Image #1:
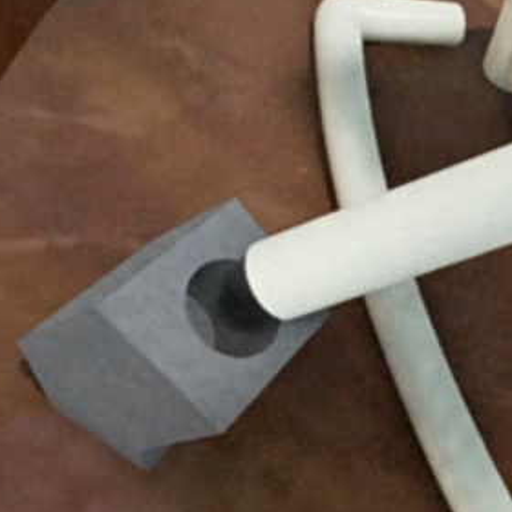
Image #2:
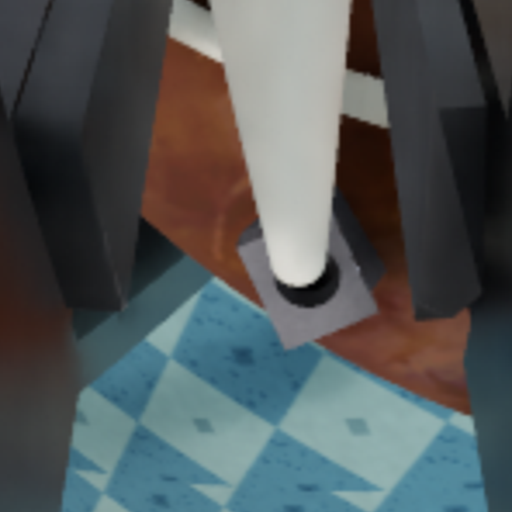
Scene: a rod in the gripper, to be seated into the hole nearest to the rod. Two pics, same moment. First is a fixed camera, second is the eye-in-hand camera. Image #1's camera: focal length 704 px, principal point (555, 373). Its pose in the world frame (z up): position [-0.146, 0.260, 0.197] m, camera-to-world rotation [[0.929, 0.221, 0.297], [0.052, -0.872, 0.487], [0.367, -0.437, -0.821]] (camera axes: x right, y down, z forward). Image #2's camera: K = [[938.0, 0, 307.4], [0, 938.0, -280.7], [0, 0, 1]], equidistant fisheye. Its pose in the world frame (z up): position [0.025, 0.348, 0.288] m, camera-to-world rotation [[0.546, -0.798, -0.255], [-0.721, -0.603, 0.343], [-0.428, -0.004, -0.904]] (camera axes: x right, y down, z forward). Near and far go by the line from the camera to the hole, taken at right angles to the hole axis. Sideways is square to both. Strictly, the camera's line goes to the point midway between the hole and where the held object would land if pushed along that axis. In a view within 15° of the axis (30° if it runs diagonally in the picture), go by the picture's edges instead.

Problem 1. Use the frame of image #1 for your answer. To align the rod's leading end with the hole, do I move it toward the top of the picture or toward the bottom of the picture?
down
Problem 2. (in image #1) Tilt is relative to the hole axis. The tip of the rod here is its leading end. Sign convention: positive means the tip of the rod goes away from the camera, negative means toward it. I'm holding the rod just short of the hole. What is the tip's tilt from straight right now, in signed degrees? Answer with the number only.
-19
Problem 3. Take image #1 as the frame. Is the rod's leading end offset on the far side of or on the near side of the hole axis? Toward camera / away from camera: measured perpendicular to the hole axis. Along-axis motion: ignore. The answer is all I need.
far side
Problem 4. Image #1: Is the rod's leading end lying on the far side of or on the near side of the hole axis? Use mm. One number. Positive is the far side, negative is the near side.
7
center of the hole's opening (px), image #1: (235, 308)
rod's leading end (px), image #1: (274, 281)
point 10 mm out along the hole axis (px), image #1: (266, 296)
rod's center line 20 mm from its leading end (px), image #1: (362, 248)
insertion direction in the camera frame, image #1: [-0.81, 0.16, 0.56]
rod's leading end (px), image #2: (298, 260)
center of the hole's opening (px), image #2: (307, 277)
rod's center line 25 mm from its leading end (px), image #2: (297, 245)
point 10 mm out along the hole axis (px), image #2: (308, 283)
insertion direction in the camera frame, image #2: [-0.01, 0.39, 0.92]
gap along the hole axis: 5 mm
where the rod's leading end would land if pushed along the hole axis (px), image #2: (298, 257)
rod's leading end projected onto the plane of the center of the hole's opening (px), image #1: (258, 287)
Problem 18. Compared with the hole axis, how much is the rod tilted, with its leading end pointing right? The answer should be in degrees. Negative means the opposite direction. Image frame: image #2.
1
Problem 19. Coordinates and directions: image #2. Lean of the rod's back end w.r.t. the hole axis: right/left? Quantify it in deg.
1° left
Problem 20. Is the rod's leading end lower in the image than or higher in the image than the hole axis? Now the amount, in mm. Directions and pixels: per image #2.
6 mm higher
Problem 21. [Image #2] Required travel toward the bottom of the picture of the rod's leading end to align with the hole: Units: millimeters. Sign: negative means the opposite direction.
6
